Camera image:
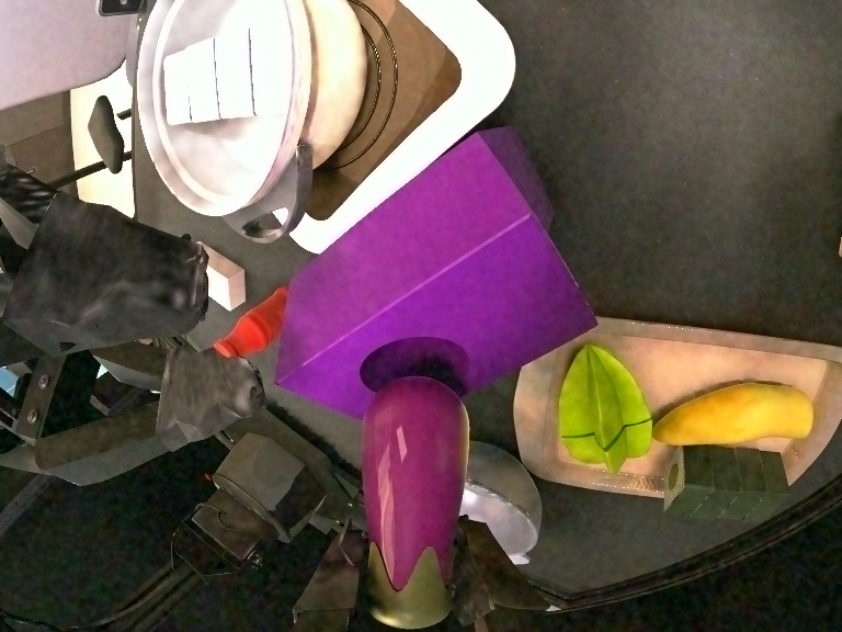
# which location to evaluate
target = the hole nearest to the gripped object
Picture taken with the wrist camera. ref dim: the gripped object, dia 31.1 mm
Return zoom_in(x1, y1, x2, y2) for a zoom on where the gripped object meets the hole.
zoom_in(270, 202, 700, 632)
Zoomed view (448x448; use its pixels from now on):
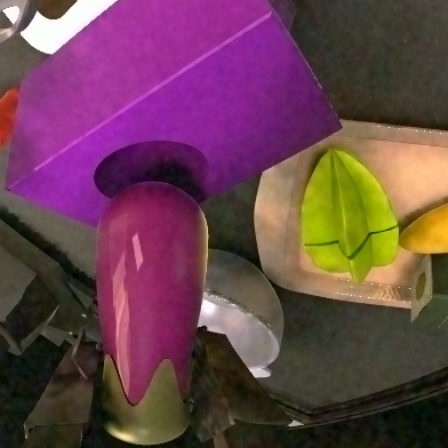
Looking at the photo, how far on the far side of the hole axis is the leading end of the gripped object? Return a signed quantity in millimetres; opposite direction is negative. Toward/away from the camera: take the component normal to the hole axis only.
0
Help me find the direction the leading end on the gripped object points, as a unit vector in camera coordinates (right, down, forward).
[0.03, -0.87, 0.49]
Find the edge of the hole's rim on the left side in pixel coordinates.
[94, 183]
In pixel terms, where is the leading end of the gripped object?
[154, 184]
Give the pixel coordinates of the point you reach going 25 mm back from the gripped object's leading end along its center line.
[151, 268]
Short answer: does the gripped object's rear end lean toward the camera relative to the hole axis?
No
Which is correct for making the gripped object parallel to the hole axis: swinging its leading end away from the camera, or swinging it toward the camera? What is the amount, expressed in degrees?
Away, 12°
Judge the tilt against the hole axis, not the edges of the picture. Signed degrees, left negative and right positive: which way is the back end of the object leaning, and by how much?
-9°
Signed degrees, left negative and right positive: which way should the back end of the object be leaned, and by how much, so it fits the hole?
+9°
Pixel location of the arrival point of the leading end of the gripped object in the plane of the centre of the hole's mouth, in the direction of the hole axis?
[153, 176]
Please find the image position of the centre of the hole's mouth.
[151, 176]
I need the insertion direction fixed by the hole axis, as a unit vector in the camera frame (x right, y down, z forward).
[-0.12, -0.74, 0.66]
